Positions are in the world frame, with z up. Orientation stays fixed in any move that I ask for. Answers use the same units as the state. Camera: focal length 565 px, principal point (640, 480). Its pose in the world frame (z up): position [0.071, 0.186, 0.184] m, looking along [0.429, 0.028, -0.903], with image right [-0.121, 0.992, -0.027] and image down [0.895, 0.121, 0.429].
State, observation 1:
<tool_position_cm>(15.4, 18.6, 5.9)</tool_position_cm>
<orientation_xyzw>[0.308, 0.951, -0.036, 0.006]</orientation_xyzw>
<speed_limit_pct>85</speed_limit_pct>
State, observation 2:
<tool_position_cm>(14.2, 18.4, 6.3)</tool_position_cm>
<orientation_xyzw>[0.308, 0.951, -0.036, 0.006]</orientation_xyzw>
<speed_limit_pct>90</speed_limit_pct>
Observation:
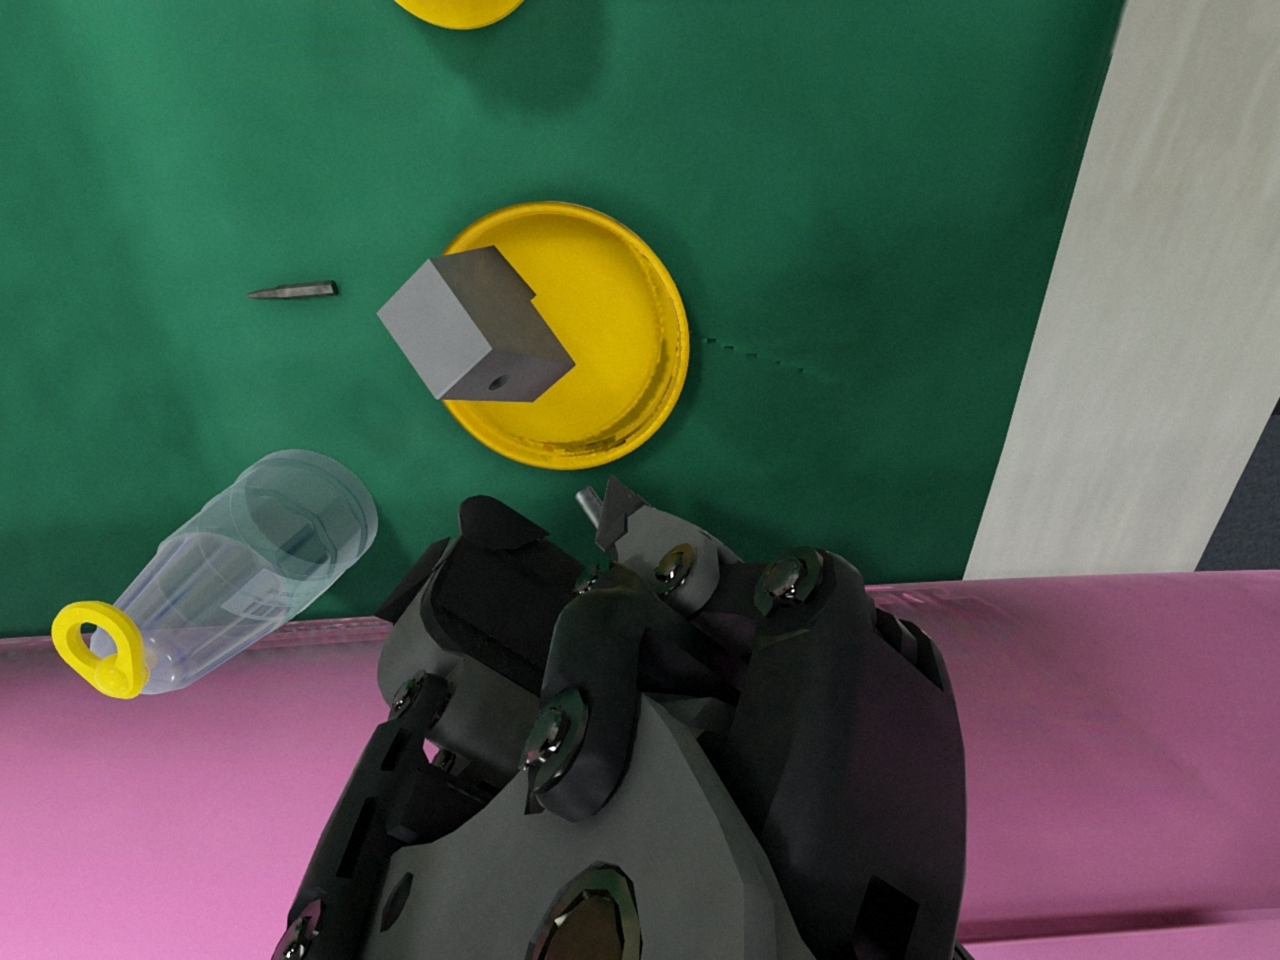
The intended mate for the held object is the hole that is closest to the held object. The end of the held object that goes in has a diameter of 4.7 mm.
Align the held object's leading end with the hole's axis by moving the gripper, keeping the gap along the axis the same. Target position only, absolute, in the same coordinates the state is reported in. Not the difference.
(14.2, 18.3, 6.4)
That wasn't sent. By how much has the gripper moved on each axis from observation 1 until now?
(-1.2, -0.2, 0.4)
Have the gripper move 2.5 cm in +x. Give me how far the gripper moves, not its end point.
(2.5, 0.0, 0.0)
